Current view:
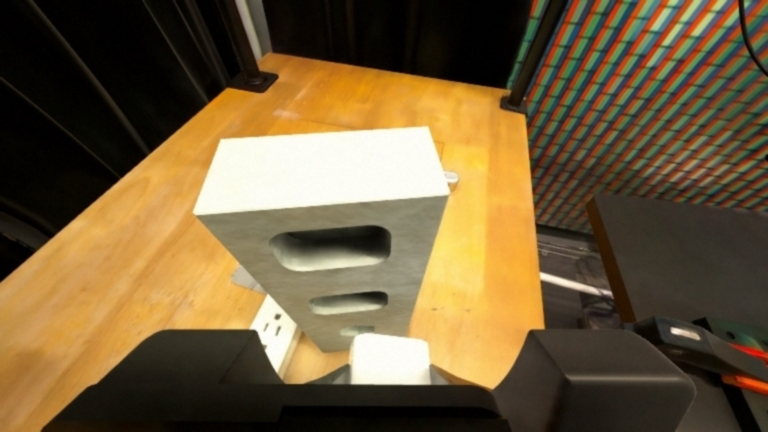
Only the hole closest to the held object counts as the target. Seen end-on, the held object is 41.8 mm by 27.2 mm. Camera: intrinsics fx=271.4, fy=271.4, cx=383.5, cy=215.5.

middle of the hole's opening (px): [349, 303]
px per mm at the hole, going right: 1.7
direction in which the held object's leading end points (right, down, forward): [0.01, -0.69, 0.72]
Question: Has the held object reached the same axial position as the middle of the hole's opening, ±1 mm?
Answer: no
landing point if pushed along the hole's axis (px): [383, 302]
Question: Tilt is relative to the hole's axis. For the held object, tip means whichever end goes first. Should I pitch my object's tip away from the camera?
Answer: No.
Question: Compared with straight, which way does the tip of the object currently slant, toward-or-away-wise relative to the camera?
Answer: Away from the camera
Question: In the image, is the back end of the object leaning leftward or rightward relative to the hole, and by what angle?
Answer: Leftward, 7°
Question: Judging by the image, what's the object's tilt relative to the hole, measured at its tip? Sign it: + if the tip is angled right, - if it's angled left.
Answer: 7°
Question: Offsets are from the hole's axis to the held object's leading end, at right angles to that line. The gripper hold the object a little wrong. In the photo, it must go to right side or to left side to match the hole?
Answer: Left side
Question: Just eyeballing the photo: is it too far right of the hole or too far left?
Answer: It's too far right.
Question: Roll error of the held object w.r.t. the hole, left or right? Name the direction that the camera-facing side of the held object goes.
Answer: right
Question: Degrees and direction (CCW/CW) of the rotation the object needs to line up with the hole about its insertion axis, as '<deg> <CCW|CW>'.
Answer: 16 CCW
